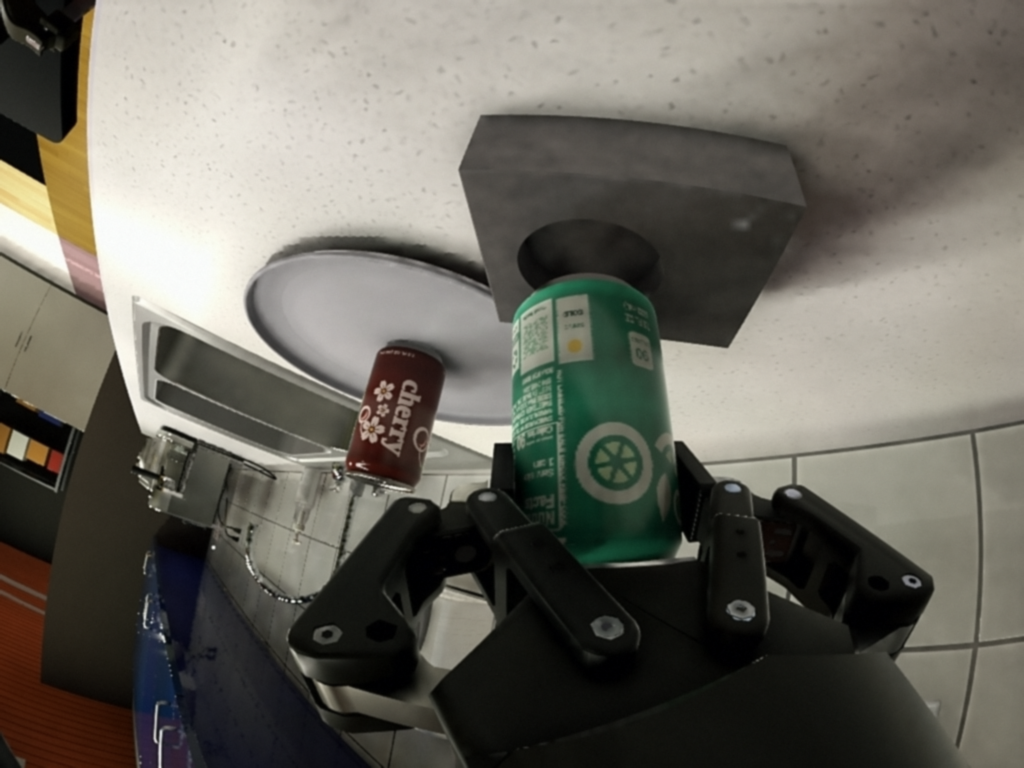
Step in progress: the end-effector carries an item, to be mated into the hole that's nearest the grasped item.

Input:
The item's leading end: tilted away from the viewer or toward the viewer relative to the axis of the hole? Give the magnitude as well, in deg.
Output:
away, 1 degree
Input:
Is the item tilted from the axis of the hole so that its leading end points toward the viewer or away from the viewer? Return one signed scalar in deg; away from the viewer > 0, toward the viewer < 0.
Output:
1
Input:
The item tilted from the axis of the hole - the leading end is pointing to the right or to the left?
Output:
left
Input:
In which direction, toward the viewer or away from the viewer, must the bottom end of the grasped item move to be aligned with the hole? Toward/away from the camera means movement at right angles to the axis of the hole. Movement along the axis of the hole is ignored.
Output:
toward
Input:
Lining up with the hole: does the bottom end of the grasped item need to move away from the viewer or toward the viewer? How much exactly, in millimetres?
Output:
toward, 13 mm
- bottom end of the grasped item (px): (583, 306)
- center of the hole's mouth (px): (589, 270)
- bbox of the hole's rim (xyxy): [517, 219, 663, 310]
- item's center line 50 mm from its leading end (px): (591, 423)
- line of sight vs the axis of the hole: 52 degrees
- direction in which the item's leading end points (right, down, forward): [0.01, -0.91, 0.41]
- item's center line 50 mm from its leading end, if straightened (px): (567, 422)
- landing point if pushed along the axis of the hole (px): (585, 288)
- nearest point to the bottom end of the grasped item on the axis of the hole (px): (587, 288)
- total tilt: 10 degrees
